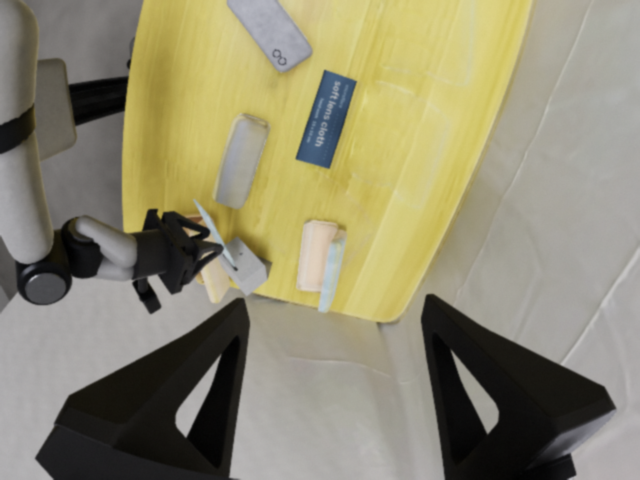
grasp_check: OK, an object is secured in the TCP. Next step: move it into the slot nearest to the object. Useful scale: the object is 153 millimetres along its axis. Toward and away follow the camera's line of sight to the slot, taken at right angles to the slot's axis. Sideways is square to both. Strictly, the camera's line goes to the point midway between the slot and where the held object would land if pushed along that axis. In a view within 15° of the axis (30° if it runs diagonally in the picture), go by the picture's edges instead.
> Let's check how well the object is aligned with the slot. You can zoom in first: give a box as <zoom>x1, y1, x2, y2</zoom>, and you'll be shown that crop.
<zoom>180, 180, 290, 290</zoom>
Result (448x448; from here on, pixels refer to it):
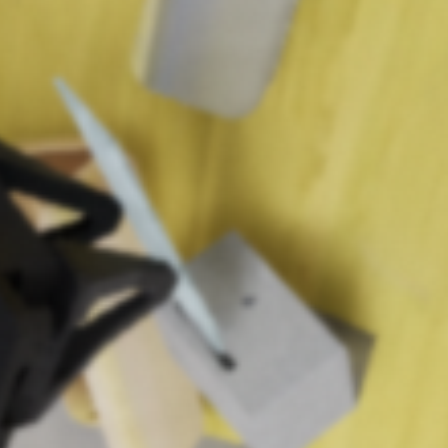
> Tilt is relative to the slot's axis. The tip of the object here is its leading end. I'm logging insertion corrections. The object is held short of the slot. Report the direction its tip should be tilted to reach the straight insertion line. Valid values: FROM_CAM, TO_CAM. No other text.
TO_CAM
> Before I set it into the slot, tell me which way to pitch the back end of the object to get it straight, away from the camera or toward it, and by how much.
Away from the camera by 3°
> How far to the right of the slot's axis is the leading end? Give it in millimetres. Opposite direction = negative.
0
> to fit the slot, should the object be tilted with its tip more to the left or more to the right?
left
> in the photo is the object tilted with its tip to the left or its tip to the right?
right
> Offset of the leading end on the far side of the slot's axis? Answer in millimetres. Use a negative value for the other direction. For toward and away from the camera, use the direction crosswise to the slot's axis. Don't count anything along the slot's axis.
+1
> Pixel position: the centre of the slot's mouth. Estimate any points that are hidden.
(202, 335)
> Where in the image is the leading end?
(195, 317)
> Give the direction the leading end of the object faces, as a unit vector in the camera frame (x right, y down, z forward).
[-0.03, 0.47, 0.88]
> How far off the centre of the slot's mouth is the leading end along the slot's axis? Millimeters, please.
Can't tell exactly at this size: probably 0 to 54 mm. A closer look would settle it.
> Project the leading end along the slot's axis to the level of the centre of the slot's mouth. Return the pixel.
(200, 332)
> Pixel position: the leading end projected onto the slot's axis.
(197, 319)
